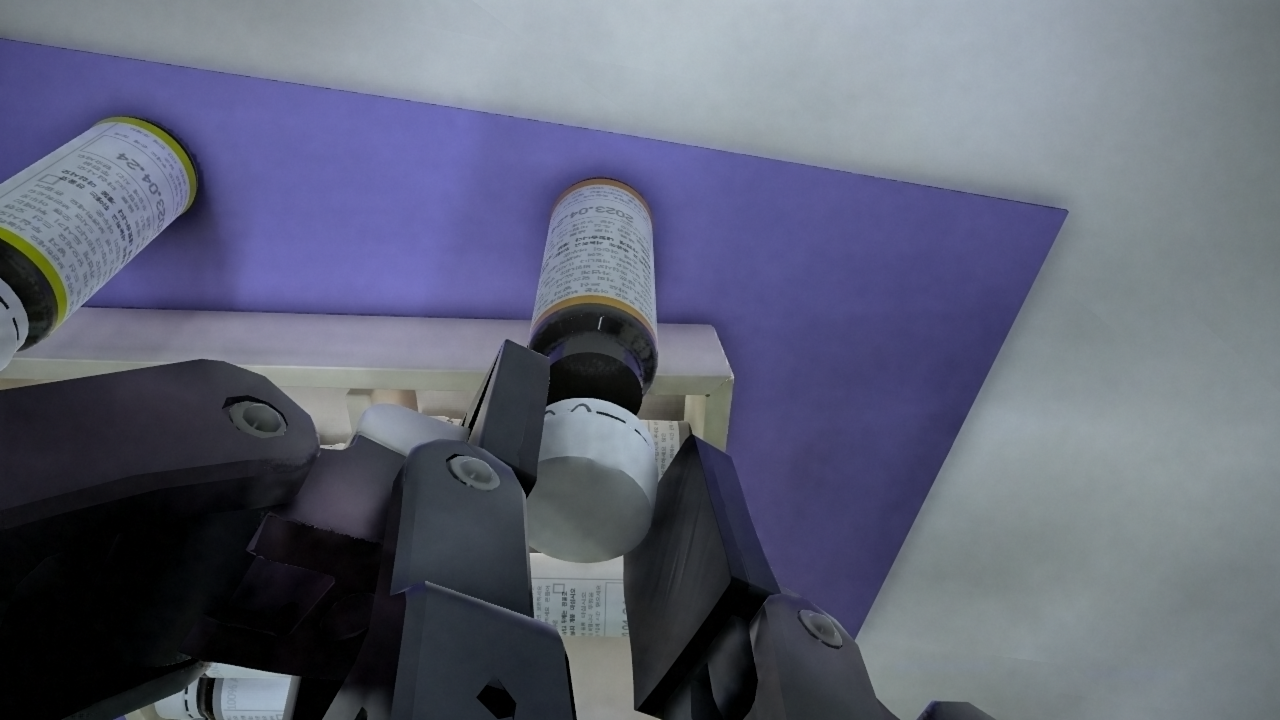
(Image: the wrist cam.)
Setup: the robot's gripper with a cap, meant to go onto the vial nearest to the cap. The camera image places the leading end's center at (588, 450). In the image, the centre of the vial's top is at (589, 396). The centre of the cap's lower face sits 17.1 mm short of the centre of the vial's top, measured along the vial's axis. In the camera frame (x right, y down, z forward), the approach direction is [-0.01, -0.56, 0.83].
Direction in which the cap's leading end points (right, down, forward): [0.06, -0.57, 0.82]
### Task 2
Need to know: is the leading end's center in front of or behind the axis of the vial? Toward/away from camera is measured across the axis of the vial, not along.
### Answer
In front
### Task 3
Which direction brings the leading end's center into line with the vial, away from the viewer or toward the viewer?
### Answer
Away
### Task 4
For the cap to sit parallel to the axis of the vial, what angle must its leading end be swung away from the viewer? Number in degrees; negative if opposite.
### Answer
1
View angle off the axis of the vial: 37°
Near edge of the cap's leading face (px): (592, 397)
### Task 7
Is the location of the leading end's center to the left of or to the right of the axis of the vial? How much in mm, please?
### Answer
0.4 mm right
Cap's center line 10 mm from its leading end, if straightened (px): (585, 495)
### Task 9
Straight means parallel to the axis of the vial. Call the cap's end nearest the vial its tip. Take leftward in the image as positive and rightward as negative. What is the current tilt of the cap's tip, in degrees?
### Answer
-4°
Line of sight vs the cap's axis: 41°
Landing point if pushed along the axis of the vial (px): (592, 385)
